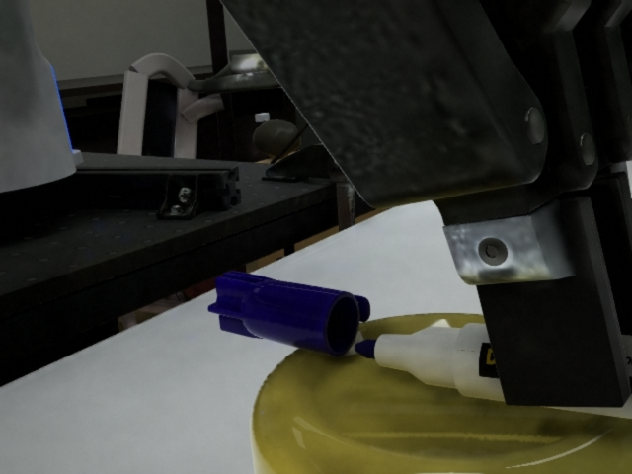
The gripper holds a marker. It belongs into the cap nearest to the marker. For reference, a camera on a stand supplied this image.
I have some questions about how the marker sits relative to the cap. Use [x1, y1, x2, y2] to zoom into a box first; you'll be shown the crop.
[240, 240, 420, 420]
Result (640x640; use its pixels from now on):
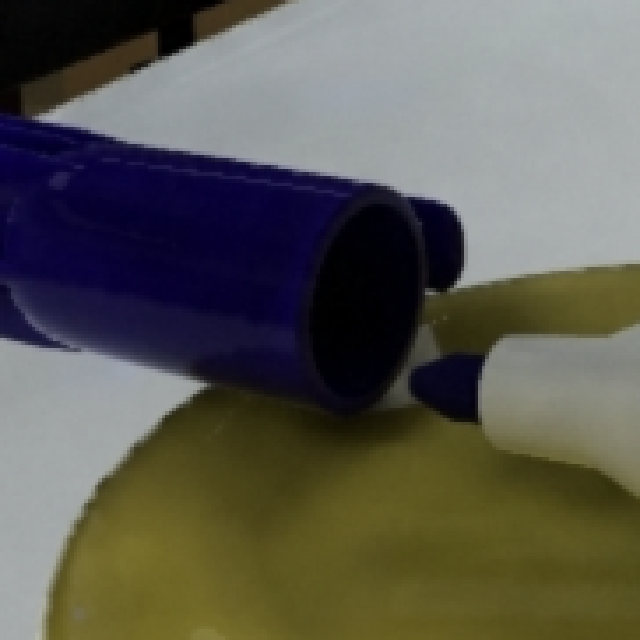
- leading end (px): (410, 381)
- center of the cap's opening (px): (366, 301)
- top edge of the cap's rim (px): (387, 204)
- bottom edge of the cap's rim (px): (345, 398)
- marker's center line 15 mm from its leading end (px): (613, 403)
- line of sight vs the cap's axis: 58.1°
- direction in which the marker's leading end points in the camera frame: [-0.79, 0.00, 0.61]
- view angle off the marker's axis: 56.0°
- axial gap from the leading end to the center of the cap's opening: 7 mm
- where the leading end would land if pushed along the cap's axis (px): (325, 362)
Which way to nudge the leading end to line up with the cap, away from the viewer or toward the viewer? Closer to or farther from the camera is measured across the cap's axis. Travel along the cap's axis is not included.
away
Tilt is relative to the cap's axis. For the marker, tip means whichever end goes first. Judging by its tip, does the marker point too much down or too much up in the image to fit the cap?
down
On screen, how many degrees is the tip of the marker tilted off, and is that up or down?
5.7°, down
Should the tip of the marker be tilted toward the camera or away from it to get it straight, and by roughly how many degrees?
Toward the camera, 3.4°
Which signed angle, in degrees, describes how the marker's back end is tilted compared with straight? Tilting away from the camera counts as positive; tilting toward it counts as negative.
-3.4°
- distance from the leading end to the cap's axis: 6 mm
